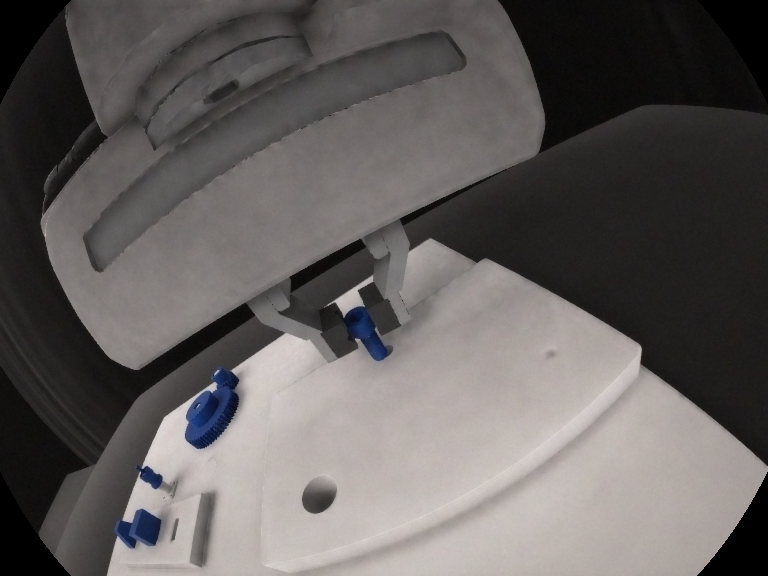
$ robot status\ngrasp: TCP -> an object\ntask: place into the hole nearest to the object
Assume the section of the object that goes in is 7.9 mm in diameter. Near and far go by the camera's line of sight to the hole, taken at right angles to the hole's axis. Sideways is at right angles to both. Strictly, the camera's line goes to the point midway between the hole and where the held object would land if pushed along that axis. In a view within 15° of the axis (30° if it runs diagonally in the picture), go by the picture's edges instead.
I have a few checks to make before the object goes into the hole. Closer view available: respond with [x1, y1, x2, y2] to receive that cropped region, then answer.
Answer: [330, 280, 430, 380]
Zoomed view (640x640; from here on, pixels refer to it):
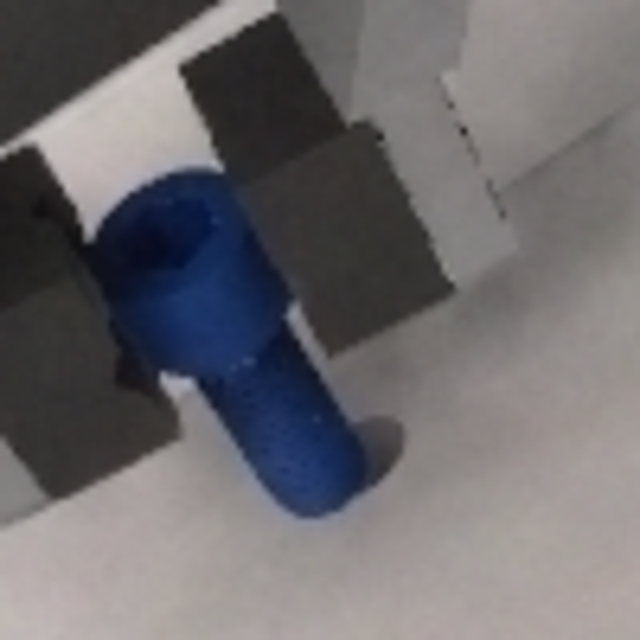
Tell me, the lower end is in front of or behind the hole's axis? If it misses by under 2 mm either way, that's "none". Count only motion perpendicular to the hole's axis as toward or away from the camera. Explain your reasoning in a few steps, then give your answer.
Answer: Lower end at (320, 476), hole at (353, 458)
Gap along the axis ≈ 1.4 mm
Pushed straight in, it lands at (329, 488)
Its miss has a component of 8.8 px toward the viewer
Scale that way ≈ 7.36 px/mm
Offset = 8.8 / 7.36 = 1.2 mm
=> none
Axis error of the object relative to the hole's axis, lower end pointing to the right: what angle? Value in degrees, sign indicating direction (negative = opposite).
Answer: -4
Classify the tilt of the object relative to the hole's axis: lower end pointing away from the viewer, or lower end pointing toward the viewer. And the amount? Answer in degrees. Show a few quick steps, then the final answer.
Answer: Lower end at (320, 476)
20 mm back along its center line: (213, 308)
If it were straight, that would be at (175, 289)
The difference has a component of 30.4 px toward the viewer
At about 6.61 px/mm, that's 30.4 / 6.61 = 4.6 mm
Its rear end leans asin(4.6 / 20) = 13° that way, so its lower end points away from the viewer
=> away, 13 deg
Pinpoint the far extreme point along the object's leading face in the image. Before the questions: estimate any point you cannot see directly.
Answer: (298, 445)
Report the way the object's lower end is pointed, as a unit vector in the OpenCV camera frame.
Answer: [0.35, 0.72, 0.59]
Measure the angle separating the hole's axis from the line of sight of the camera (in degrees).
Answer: 56 deg
